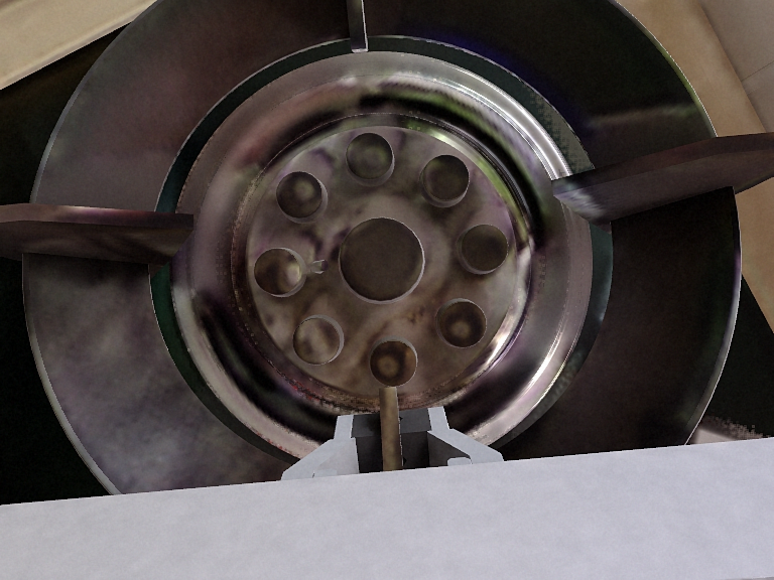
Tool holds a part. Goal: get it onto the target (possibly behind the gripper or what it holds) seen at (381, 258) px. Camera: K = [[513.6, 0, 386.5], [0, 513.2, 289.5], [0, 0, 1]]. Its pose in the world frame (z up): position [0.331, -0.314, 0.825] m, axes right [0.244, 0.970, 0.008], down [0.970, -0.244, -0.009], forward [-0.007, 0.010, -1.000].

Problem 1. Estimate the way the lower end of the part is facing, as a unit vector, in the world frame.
[0.21, -0.01, -0.98]

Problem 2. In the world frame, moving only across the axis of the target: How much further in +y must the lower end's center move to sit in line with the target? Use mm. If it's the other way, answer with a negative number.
0

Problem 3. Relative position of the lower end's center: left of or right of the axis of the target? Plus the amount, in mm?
0 mm

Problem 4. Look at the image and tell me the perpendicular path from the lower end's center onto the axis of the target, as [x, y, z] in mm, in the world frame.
[-0.2, 0.4, 0.0]

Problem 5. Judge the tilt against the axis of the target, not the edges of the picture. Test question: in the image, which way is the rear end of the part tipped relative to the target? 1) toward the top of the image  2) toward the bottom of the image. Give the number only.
1

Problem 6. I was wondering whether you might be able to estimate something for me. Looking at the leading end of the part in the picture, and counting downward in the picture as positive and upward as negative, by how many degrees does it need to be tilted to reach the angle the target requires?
-12°

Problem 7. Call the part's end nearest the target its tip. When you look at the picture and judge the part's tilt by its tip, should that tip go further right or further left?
The tip should go further left.

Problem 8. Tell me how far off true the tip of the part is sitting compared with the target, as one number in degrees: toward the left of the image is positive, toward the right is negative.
-2°
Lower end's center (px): (380,253)
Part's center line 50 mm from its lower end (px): (372,210)

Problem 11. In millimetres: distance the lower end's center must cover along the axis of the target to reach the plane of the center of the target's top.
Can't tell exactly from nearly end-on: roughly 26 to 52 mm. A look from the side would help.
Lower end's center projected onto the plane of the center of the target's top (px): (380,259)
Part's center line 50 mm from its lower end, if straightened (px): (379,241)
